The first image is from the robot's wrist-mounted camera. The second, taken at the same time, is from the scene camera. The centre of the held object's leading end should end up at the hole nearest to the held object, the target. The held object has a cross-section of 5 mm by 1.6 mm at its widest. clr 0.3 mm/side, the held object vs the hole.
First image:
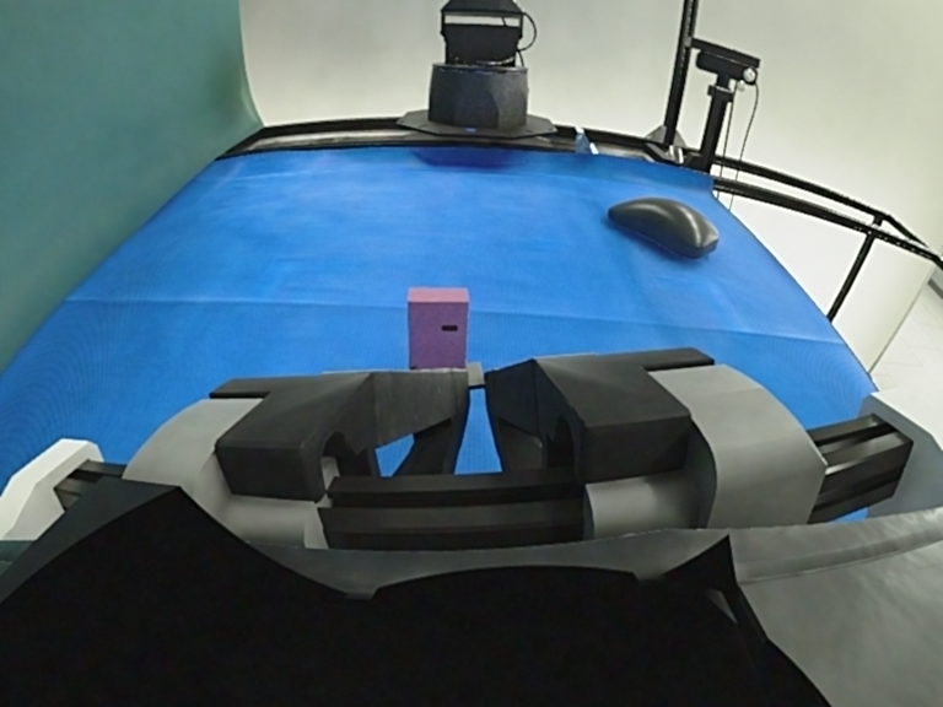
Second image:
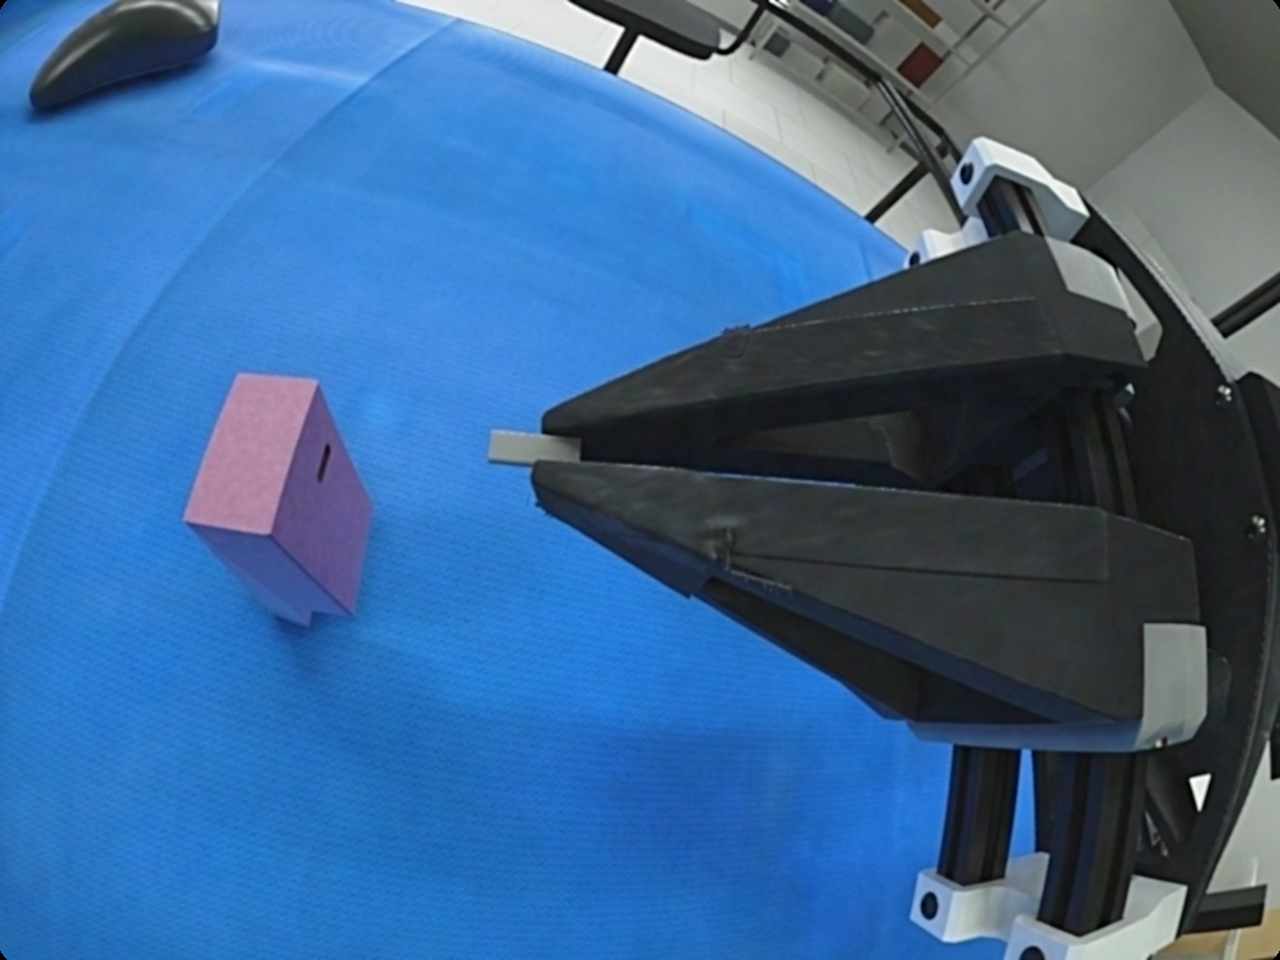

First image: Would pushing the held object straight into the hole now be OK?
Not yet. Turn the held object 8 degrees clockwise, as seen from its back end. Move the held object 6 mm to the left and 2 mm nearer to the camera. Then guide it straight in.

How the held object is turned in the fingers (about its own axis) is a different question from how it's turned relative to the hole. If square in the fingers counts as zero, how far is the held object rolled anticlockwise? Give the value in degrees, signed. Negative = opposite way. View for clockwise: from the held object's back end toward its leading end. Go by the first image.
0
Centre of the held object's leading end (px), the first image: (472, 364)
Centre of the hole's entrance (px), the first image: (449, 328)
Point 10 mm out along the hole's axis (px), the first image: (450, 341)
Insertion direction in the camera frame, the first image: [-0.09, -0.50, 0.86]
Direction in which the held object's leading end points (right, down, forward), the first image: [-0.09, -0.47, 0.87]
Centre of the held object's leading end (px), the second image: (490, 446)
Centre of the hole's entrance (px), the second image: (324, 463)
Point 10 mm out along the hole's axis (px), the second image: (388, 470)
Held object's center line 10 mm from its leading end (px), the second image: (558, 453)
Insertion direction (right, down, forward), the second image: [-0.97, -0.11, -0.20]
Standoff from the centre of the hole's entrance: 24 mm
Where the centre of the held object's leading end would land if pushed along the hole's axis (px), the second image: (337, 430)
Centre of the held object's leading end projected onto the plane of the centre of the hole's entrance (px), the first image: (466, 331)
